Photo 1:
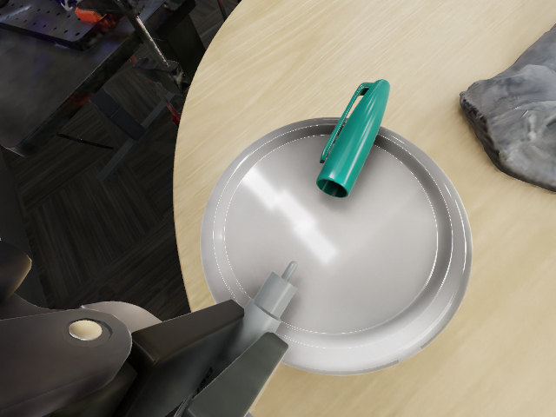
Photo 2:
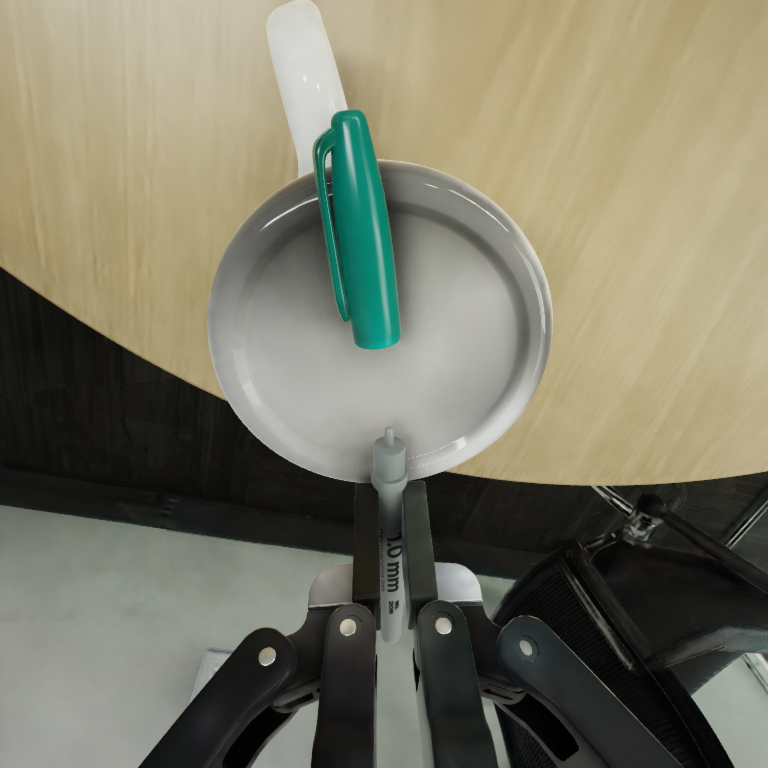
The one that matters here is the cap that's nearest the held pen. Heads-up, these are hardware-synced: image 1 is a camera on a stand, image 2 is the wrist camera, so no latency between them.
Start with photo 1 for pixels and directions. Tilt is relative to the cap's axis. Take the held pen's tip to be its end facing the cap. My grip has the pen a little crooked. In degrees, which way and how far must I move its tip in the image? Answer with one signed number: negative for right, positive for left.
6°
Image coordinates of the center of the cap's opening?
[331, 188]
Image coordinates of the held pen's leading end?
[295, 261]
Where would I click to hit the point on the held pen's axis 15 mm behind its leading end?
[269, 303]
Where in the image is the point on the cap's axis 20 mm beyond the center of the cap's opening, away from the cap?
[307, 239]
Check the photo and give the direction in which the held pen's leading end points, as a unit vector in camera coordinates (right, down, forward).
[0.55, -0.80, 0.23]
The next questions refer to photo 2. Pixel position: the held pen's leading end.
[389, 427]
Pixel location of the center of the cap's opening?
[377, 339]
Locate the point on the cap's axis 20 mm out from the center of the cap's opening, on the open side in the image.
[386, 403]
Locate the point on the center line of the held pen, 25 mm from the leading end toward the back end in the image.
[389, 491]
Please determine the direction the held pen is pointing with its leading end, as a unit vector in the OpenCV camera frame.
[-0.01, -0.87, -0.50]
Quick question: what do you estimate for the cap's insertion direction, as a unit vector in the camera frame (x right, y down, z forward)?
[-0.12, -0.86, -0.50]
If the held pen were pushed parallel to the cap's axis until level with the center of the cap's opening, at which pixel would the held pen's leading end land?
[377, 339]
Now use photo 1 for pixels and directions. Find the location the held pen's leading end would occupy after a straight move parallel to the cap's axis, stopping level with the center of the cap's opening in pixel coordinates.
[331, 188]
